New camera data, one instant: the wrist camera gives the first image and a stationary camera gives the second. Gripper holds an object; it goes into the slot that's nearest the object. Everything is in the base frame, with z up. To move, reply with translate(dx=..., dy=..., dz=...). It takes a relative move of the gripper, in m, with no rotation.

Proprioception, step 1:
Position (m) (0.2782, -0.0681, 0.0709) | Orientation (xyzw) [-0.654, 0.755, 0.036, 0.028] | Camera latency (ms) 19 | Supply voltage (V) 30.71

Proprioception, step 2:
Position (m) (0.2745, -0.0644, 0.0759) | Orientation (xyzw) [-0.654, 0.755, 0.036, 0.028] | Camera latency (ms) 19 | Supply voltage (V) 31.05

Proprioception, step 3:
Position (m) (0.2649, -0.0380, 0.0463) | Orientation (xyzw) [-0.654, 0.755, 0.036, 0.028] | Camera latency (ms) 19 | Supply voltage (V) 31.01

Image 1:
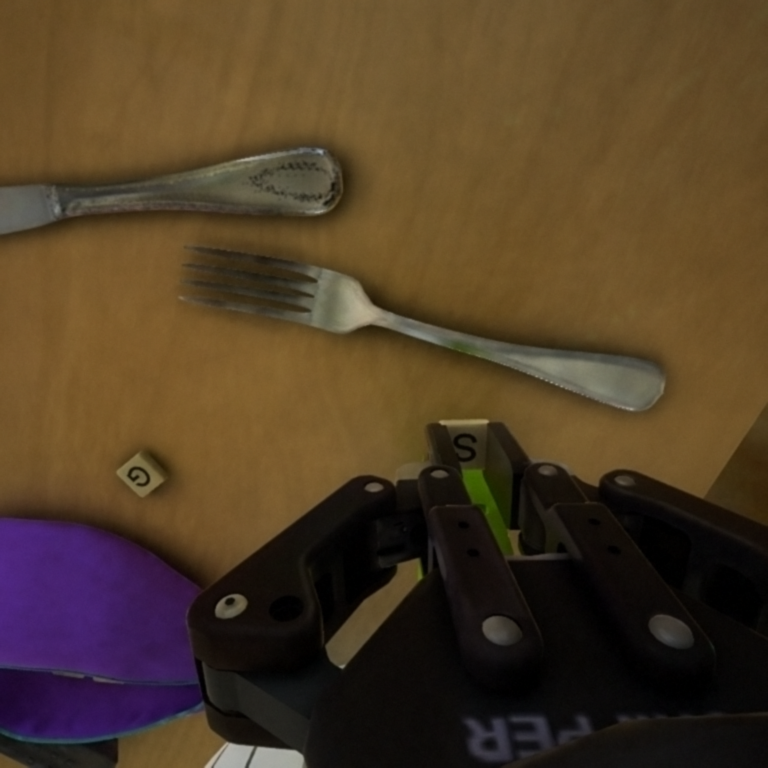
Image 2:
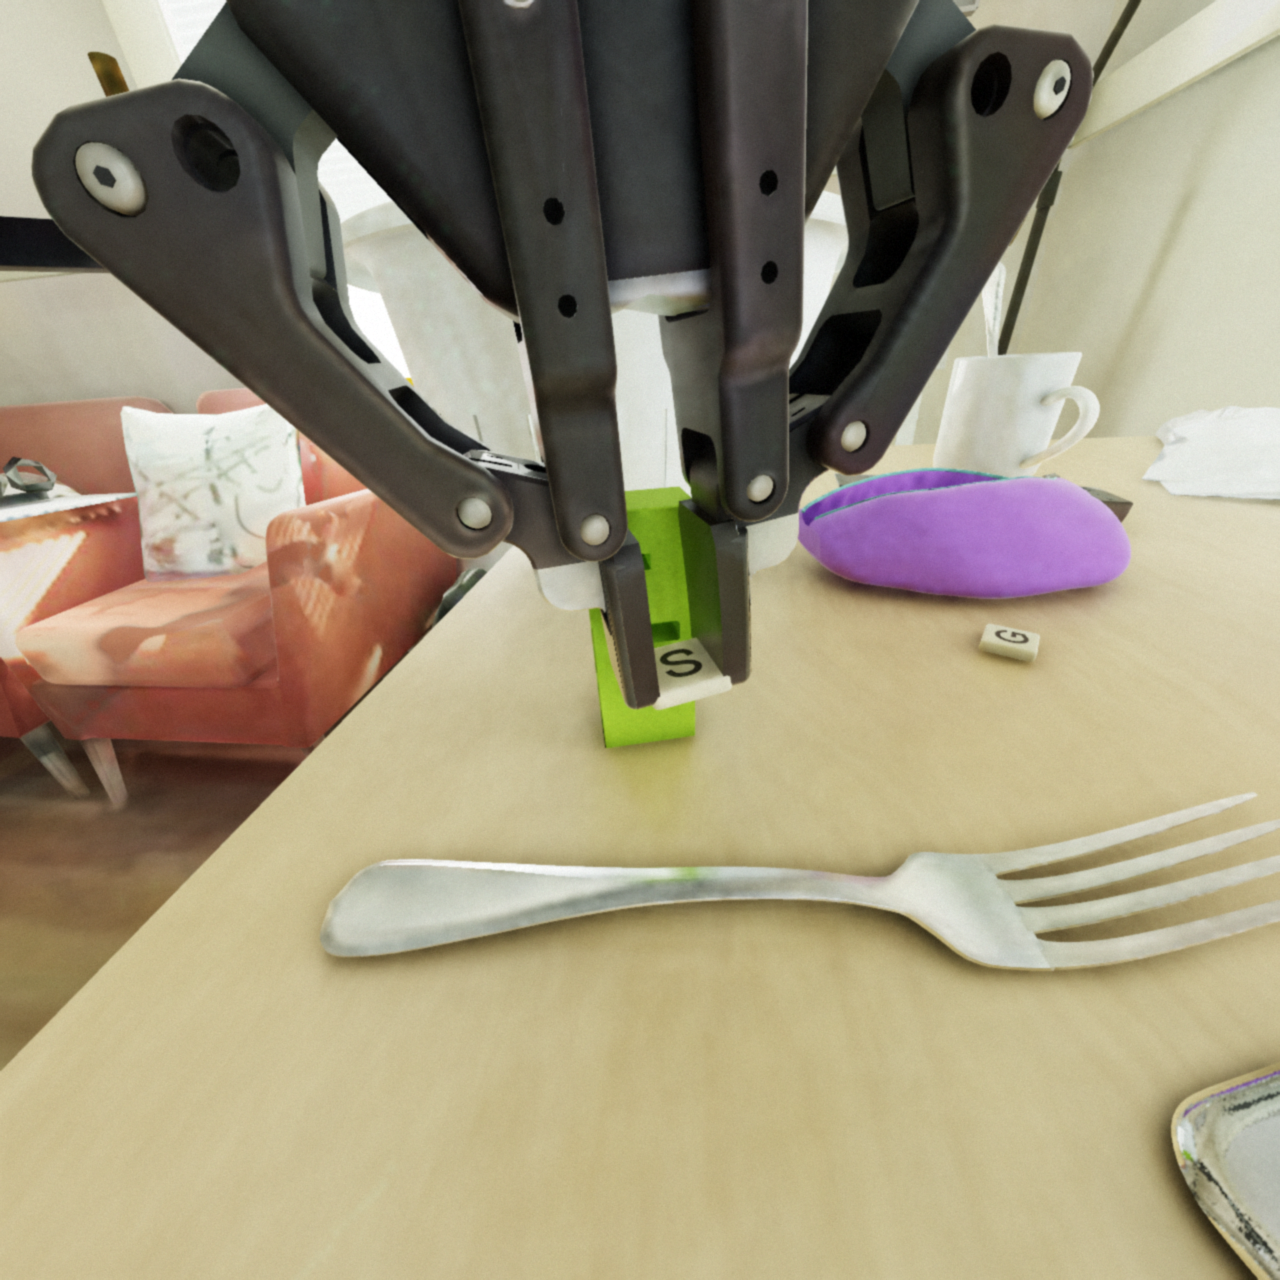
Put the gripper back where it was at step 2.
translate(dx=0.0096, dy=-0.0264, dz=0.0296)

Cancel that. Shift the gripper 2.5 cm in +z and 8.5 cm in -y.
translate(dx=0.0000, dy=-0.0850, dz=0.0250)
